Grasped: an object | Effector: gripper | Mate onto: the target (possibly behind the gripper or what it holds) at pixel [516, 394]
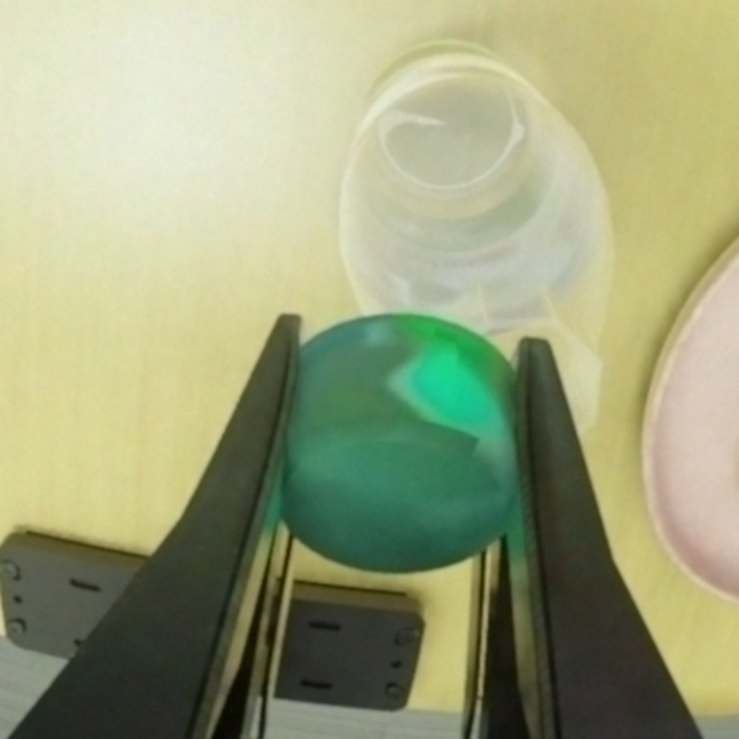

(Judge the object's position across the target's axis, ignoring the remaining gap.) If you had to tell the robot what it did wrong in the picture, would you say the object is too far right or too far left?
I'd say it's too far left.
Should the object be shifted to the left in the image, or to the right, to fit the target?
It should be shifted to the right.
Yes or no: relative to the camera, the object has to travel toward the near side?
No
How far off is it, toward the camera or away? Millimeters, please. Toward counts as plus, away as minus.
+4 mm
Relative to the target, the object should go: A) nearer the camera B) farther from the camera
B
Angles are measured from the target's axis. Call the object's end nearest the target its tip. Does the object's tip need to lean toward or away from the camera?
It needs to lean away from the camera.
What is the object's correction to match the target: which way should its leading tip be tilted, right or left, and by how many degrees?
Left, 4 degrees
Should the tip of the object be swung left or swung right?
It should be swung left.
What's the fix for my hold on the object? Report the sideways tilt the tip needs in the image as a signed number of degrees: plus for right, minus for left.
-4°
